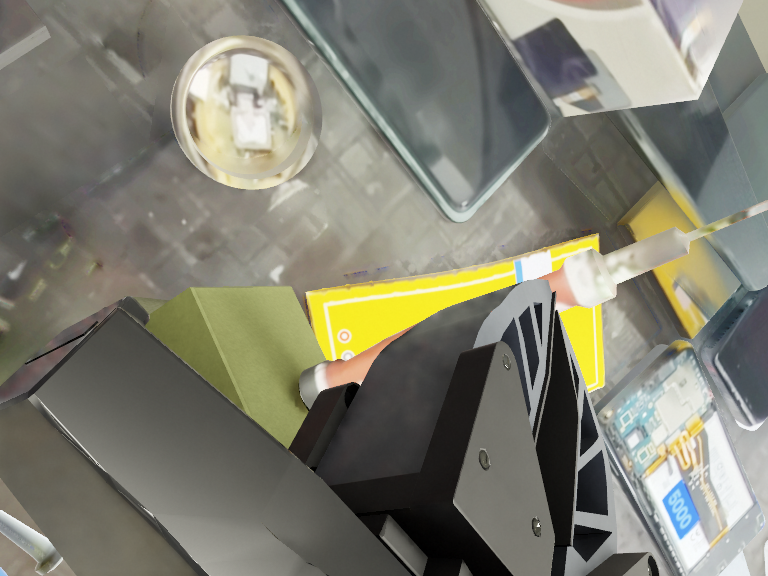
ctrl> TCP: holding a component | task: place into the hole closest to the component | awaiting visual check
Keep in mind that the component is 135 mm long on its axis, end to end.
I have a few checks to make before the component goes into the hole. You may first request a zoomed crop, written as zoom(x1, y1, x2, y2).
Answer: zoom(260, 310, 420, 470)
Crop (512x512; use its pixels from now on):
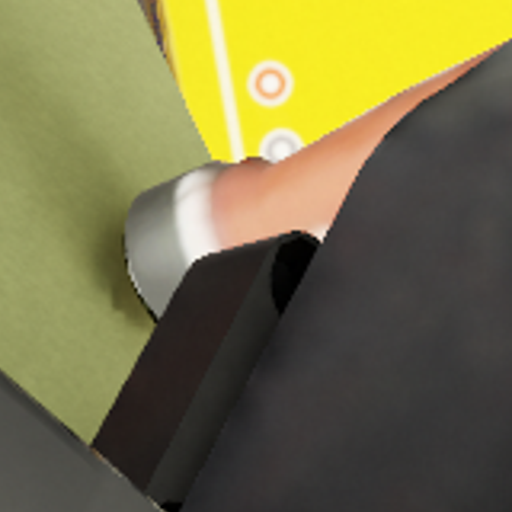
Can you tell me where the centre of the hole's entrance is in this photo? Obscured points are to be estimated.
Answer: (174, 278)
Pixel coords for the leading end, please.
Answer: (153, 269)
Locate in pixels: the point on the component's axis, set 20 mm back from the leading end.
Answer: (318, 203)
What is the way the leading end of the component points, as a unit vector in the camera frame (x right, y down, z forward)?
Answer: [-0.82, 0.39, 0.42]
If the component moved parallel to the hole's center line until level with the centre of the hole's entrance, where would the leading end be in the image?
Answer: (137, 278)
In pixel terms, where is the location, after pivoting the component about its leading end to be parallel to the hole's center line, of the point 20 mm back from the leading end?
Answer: (316, 181)
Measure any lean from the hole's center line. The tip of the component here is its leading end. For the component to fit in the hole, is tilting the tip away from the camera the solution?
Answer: No
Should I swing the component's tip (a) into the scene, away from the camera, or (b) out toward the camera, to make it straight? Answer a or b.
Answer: b
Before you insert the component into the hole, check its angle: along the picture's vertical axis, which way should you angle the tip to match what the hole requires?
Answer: Down
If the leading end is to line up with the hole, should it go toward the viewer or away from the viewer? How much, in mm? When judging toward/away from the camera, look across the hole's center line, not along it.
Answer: Away, 6.3 mm
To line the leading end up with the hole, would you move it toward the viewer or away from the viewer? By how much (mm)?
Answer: Away, 6.3 mm
